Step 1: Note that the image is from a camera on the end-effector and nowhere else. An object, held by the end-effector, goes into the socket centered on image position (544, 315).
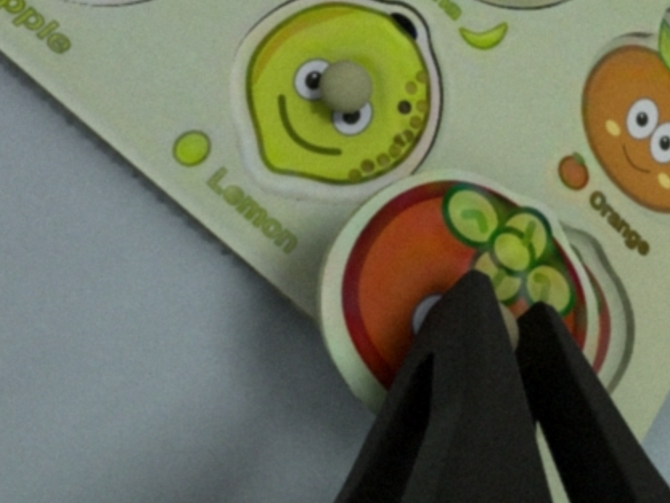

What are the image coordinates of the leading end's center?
(461, 308)
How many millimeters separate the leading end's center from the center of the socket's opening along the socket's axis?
39 mm
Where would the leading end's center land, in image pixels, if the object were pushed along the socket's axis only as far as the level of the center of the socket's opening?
(388, 309)
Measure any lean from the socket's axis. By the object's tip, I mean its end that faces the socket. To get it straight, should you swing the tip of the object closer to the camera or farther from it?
closer
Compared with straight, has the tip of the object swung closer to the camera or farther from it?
farther
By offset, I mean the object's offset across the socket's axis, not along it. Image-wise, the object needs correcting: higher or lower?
Lower
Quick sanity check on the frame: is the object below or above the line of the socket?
Above
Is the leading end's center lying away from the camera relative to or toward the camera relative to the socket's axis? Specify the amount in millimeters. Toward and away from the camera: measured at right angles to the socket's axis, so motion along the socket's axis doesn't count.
Toward, 41 mm
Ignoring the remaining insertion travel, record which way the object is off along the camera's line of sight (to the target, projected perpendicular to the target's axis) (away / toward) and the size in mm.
Toward, 41 mm
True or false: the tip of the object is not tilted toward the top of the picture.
False
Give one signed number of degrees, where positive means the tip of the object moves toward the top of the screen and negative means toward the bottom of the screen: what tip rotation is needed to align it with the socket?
-7
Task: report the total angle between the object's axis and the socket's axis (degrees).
8°
